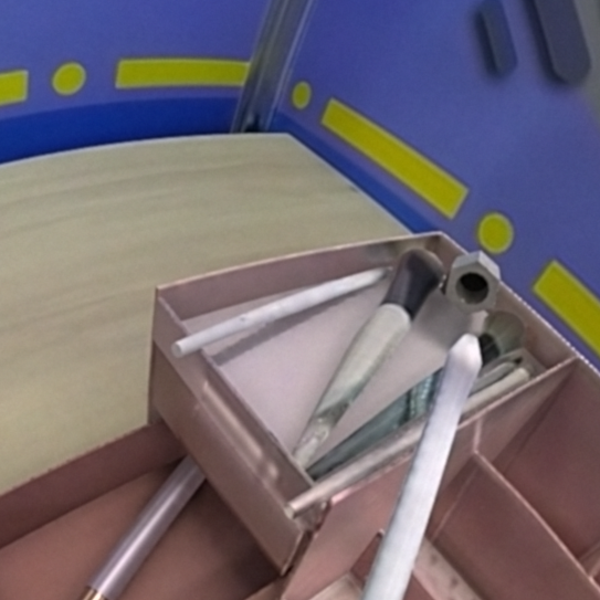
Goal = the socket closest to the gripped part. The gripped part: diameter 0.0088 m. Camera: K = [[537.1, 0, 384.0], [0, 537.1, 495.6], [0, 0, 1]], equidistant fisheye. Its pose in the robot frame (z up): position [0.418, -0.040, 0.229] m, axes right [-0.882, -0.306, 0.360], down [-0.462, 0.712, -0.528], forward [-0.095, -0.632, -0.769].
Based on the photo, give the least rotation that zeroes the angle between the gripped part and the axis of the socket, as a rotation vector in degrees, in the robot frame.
[28, 1, -3]

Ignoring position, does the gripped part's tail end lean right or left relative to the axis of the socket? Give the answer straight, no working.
Left

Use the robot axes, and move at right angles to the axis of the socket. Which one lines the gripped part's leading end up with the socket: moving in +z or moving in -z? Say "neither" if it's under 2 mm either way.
-z
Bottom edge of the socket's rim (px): x=471, y=304
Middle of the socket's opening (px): x=472, y=288

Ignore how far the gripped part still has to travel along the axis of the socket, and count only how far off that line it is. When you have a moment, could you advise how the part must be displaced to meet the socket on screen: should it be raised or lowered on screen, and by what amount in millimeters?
Lowered, 3 mm

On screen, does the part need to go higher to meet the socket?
No

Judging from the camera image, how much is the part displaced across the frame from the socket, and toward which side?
2 mm toward the right

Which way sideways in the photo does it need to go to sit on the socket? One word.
left

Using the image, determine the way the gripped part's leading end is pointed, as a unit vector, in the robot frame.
[0.06, -0.98, 0.18]
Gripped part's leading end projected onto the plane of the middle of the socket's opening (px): x=478, y=282

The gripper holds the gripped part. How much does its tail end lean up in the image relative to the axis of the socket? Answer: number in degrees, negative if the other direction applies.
-26
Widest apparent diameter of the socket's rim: 34 px
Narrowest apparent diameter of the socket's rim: 32 px
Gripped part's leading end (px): x=469, y=340

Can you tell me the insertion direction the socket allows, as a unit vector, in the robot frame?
[0.00, -0.95, -0.30]
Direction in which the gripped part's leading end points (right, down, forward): [0.31, -0.82, 0.48]
